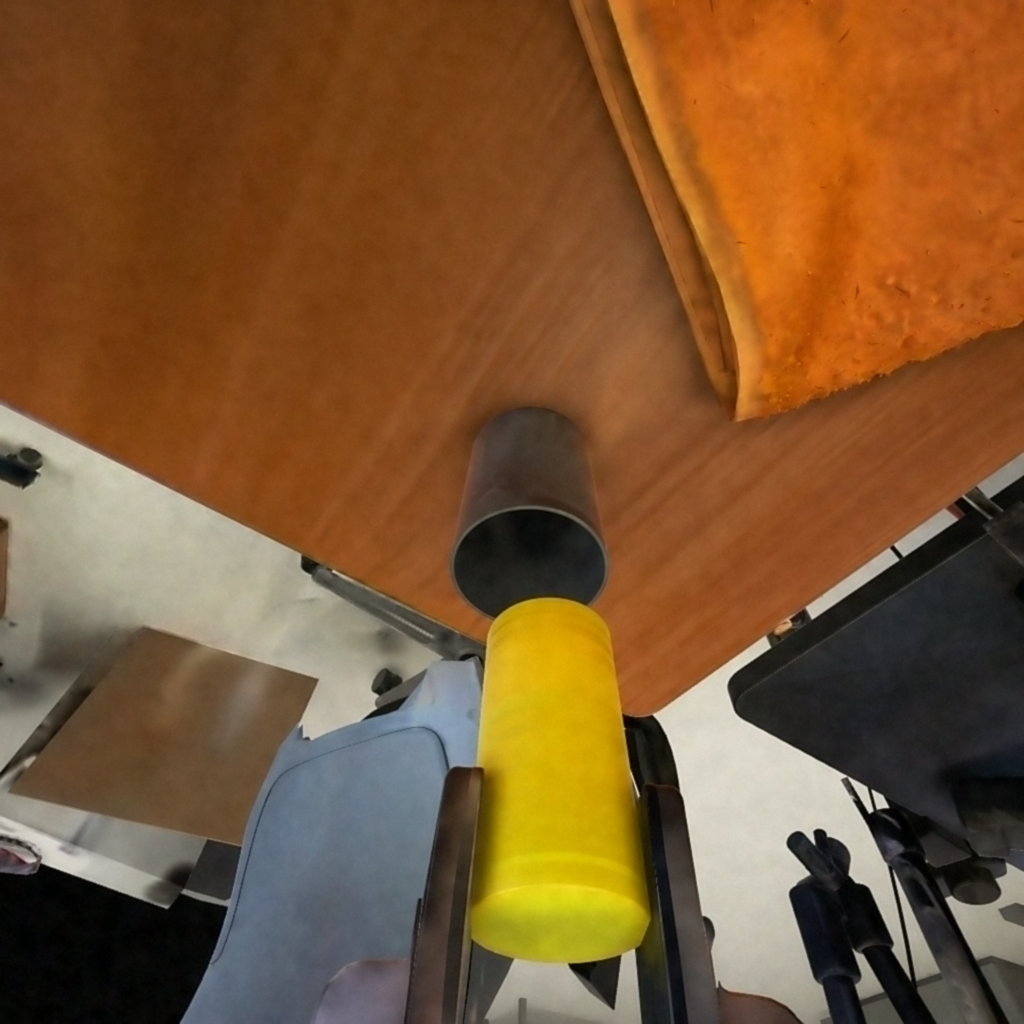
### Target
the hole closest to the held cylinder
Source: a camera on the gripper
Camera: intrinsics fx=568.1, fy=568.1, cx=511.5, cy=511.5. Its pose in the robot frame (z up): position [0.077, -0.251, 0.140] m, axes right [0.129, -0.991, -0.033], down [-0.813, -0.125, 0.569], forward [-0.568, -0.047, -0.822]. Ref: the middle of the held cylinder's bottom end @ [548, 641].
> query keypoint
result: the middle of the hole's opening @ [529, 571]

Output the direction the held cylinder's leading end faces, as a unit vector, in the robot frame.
[0.00, 0.00, -1.00]
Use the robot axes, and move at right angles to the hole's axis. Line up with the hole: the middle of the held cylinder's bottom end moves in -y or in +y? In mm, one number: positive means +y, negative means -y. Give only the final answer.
5.0
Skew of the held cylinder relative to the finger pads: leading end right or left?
Left
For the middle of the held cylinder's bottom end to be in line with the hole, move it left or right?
Left
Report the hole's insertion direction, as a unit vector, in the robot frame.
[0.00, 0.00, -1.00]
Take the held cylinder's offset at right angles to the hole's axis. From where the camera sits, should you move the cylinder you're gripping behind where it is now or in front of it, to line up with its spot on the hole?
In front
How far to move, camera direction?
1.7 mm toward the camera.
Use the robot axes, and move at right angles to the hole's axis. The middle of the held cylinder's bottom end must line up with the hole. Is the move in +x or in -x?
+x
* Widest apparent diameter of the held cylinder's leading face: 122 px
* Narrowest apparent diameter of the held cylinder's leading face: 85 px
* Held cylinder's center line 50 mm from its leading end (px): [555, 865]
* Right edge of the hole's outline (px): [605, 571]
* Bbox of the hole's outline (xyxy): [454, 509, 605, 624]
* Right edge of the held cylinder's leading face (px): [610, 641]
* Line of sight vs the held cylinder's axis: 47.5°
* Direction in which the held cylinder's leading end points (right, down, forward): [0.03, -0.57, 0.82]
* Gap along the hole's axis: 24.0 mm
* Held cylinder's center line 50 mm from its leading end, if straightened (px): [554, 865]
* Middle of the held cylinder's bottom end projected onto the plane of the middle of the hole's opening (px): [546, 576]
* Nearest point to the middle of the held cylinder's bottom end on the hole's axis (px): [528, 636]
